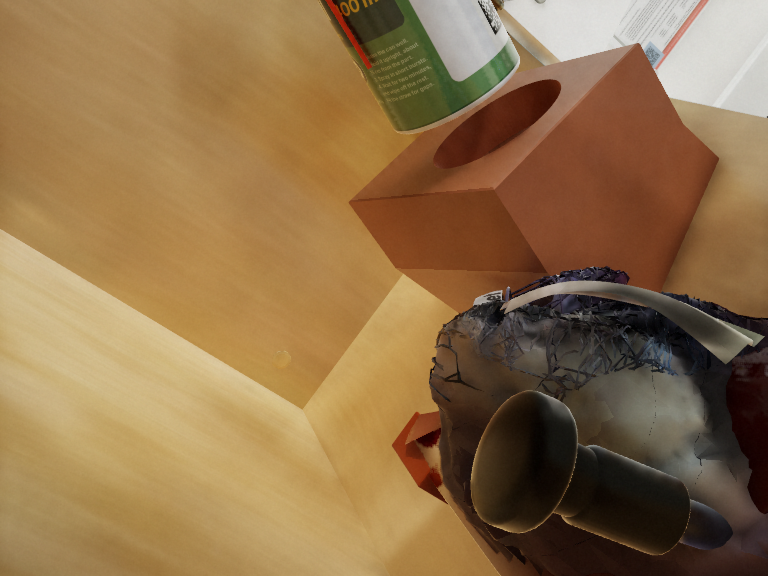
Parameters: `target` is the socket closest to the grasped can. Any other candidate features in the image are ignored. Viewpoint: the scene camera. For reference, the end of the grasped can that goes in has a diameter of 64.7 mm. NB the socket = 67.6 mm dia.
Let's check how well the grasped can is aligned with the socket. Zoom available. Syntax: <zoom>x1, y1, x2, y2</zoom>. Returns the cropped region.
<zoom>350, 0, 610, 260</zoom>
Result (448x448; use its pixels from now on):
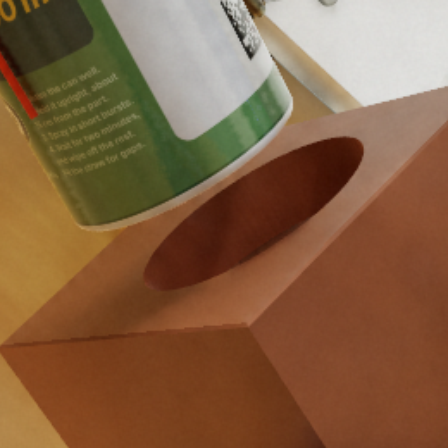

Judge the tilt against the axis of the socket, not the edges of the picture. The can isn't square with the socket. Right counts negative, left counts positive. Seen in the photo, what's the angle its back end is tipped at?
-3°

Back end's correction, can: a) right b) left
b

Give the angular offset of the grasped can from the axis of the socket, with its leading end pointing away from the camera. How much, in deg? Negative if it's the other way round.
1

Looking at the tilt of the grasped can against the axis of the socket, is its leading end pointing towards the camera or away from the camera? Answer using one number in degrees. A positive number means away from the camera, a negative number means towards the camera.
1

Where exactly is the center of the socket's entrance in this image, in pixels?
(250, 212)

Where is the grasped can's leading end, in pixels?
(184, 165)

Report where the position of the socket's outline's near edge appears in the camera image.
(272, 245)

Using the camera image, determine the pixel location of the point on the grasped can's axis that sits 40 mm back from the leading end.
(110, 31)

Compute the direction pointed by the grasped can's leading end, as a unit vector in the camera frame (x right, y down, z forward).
[0.50, 0.77, 0.39]

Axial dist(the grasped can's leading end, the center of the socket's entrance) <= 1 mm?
No

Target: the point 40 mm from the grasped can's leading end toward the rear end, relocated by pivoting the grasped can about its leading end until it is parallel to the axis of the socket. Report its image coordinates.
(102, 35)

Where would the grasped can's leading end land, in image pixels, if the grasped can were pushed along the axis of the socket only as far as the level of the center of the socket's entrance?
(225, 230)

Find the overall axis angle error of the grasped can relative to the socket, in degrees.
3°
